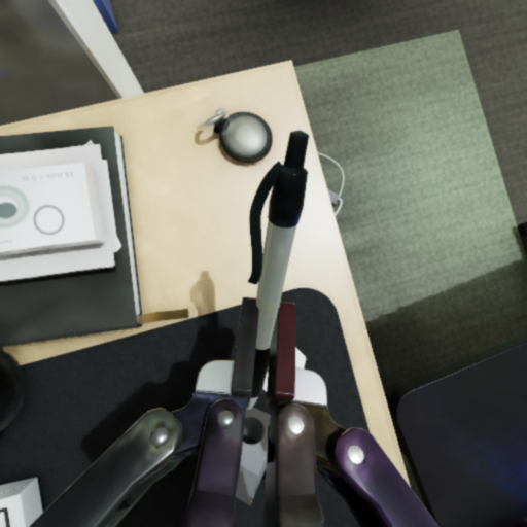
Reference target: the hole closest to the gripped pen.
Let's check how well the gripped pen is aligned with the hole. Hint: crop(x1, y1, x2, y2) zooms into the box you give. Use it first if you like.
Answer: crop(160, 330, 320, 490)
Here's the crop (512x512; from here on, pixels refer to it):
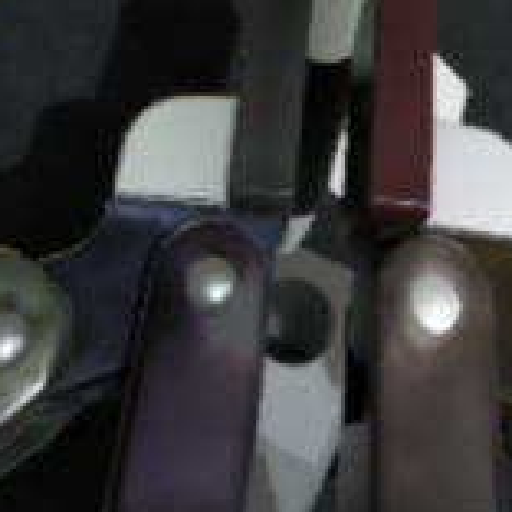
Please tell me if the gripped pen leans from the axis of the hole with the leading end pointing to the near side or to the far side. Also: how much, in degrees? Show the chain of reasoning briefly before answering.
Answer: If it were straight, the gripped pen would be seen about 34° from end-on
It's seen about 29° from end-on
Its tail end leans 34 - 29 = 5° to the near side, so its leading end points to the far side
Answer: Far side, 5°
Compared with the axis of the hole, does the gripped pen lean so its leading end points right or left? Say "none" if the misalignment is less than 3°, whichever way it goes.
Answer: none
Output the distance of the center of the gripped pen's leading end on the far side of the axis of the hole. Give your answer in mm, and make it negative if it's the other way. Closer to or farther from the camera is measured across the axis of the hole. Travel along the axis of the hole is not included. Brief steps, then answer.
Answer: Leading end at [285, 242], hole at [292, 320]
Gap along the axis ≈ 27.4 mm
Pushed straight in, it lands at [268, 332]
Its miss has a component of 17.7 px to the near side
Scale that way ≈ 5.22 px/mm
Offset = 17.7 / 5.22 = 3.4 mm
Answer: -3.4
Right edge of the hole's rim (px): [335, 330]
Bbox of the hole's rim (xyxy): [249, 278, 335, 365]
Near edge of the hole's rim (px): [284, 364]
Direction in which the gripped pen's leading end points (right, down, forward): [-0.13, 0.81, 0.57]
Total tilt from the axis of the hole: 5°
